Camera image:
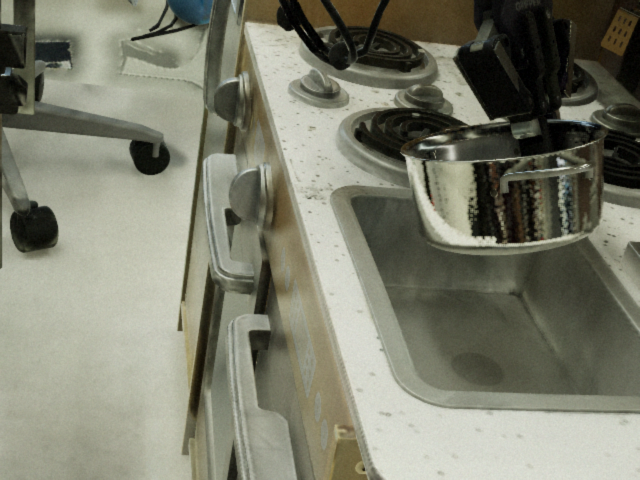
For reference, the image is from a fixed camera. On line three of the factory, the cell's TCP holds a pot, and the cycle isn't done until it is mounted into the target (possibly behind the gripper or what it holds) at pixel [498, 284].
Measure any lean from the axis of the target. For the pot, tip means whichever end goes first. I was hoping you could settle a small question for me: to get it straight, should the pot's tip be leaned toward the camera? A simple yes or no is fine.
No
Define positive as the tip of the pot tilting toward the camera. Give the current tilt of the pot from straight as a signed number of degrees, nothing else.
10
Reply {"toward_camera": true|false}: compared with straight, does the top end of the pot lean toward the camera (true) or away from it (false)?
{"toward_camera": false}
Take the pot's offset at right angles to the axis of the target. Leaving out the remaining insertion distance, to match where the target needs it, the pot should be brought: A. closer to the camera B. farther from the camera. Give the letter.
A
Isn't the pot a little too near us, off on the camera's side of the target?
No
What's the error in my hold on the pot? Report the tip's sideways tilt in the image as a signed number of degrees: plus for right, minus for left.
20°
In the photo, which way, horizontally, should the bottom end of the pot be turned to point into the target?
Left
